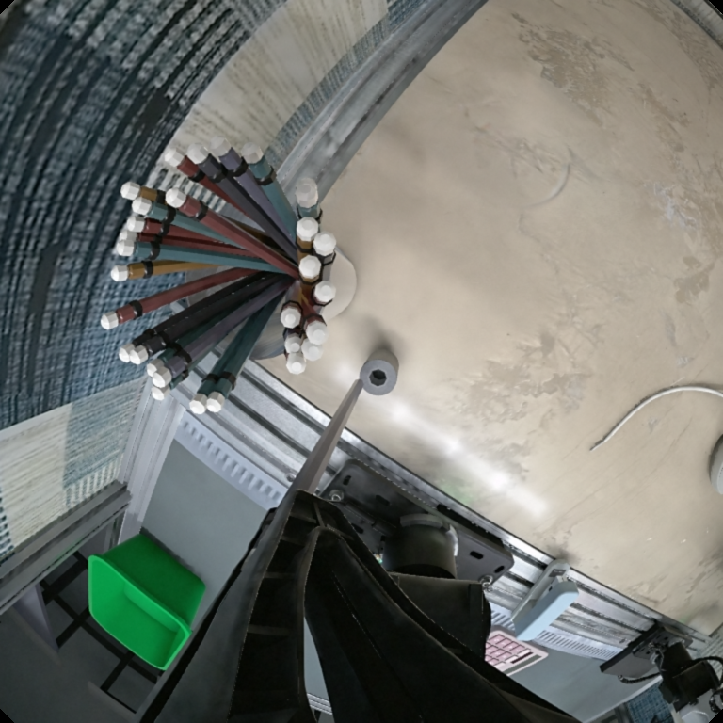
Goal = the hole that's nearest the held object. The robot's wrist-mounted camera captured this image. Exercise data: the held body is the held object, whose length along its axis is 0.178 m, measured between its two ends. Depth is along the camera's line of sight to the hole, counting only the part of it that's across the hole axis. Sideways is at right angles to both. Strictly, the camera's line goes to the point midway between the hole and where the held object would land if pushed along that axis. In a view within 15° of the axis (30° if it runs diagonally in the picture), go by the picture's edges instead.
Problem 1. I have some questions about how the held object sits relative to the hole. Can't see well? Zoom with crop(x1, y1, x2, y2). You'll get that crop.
crop(290, 330, 390, 430)
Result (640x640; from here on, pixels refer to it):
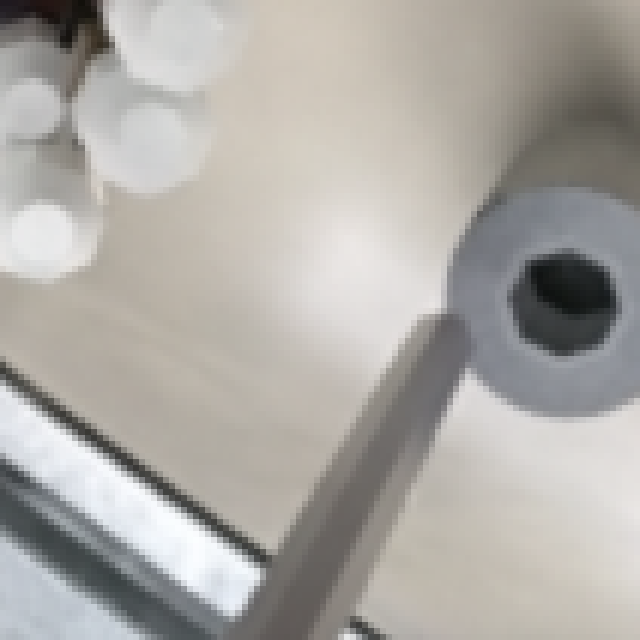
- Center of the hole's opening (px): (564, 303)
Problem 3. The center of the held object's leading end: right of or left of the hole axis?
Left
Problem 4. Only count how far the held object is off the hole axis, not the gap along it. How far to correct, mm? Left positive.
-10 mm
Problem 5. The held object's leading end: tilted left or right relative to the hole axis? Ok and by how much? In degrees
Left, 1 degree
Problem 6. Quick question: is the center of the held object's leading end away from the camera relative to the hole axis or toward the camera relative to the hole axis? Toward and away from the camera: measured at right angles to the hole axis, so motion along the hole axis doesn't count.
Away
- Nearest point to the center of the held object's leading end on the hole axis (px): (549, 341)
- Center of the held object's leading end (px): (441, 342)
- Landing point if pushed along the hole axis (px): (463, 304)
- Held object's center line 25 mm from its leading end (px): (411, 400)
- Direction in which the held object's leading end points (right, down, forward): [0.11, -0.15, 0.98]
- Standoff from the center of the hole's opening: 16 mm
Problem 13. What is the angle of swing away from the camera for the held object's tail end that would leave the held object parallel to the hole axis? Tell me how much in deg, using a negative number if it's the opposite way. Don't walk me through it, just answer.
4
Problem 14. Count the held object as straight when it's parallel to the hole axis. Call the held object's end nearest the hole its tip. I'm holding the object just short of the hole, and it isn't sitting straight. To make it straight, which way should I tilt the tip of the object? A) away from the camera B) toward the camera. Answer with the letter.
B
